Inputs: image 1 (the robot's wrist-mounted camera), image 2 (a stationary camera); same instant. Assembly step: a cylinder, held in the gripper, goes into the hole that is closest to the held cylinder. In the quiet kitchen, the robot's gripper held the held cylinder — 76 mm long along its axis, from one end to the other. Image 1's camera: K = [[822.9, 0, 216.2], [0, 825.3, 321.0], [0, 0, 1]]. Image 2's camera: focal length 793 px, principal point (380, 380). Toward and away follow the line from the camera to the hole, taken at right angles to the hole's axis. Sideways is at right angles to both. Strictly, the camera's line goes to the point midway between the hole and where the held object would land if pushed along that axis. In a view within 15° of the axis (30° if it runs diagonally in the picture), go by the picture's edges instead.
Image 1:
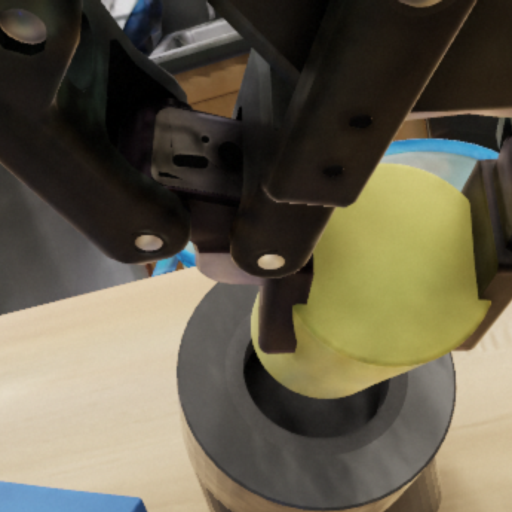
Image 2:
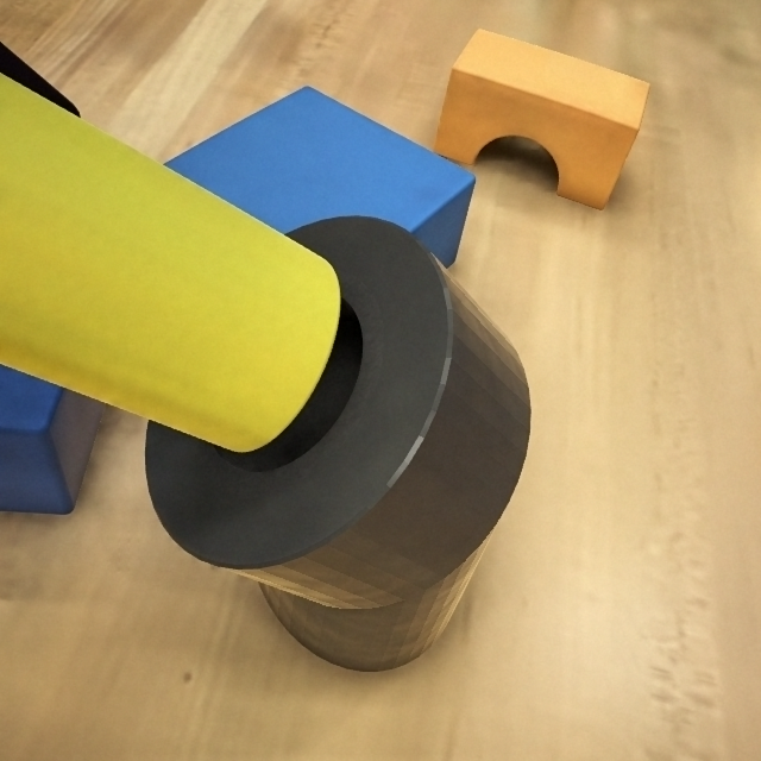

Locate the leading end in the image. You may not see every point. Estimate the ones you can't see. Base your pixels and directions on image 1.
(322, 328)
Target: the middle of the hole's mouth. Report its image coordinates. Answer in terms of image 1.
(316, 369)
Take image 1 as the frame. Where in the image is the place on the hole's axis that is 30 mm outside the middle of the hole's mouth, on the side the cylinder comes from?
(331, 323)
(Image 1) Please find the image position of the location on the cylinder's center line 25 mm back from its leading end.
(339, 310)
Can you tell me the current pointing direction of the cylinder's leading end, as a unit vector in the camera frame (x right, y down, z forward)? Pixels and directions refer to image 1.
[-0.03, 0.18, 0.98]
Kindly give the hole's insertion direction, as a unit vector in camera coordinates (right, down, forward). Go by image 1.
[-0.01, 0.42, 0.91]
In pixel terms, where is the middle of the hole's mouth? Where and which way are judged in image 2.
(281, 376)
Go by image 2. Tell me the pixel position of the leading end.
(276, 353)
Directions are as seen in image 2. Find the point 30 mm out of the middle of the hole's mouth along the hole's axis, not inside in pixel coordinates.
(171, 302)
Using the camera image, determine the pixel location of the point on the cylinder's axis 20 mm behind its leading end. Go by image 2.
(181, 307)
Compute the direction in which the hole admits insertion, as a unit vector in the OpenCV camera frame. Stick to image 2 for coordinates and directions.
[0.54, 0.42, 0.73]
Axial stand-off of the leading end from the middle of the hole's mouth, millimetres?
10 mm
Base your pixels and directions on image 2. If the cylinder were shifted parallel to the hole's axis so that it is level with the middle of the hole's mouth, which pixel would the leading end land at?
(310, 377)
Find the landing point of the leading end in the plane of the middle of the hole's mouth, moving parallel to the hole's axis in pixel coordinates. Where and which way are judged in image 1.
(318, 344)
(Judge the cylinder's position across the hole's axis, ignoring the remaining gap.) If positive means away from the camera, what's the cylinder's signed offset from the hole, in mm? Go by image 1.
+8 mm
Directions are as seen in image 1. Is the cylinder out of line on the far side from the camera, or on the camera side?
On the far side from the camera, 8 mm.
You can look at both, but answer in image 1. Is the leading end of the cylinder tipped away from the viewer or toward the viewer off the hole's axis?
away
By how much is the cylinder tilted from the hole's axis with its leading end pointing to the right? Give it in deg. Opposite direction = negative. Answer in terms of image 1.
-6
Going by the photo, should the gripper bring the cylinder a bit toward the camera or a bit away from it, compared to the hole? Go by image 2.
A bit away from the camera, 7 mm.
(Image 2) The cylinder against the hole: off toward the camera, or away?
toward the camera
